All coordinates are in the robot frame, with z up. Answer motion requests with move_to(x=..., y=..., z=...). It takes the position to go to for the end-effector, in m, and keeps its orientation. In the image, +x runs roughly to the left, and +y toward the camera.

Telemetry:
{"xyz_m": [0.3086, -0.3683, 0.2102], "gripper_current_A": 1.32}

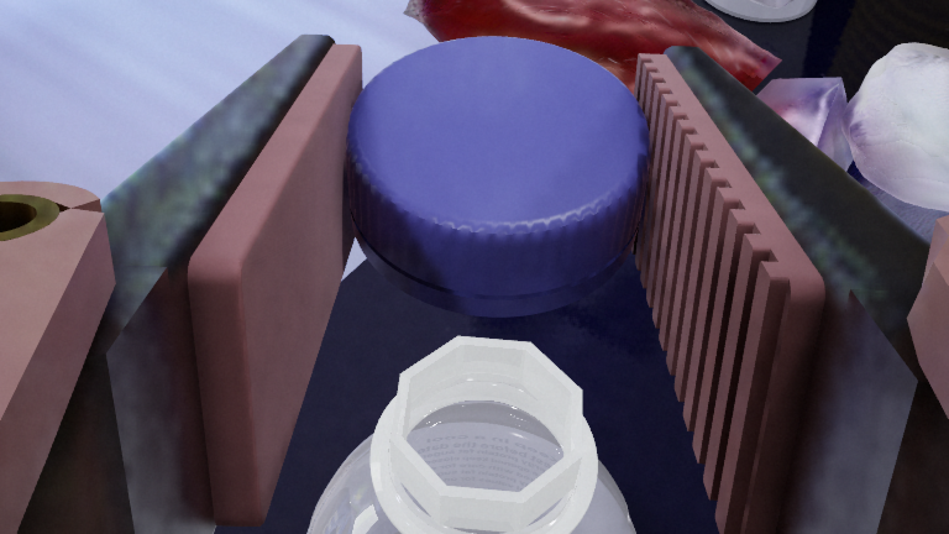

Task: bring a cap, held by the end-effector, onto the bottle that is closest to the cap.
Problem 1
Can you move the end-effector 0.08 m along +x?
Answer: move_to(x=0.3886, y=-0.3683, z=0.2102)
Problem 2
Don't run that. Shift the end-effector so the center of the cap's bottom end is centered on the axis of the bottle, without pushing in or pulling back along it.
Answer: move_to(x=0.3069, y=-0.3614, z=0.2102)
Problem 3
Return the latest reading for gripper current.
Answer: 1.32 A
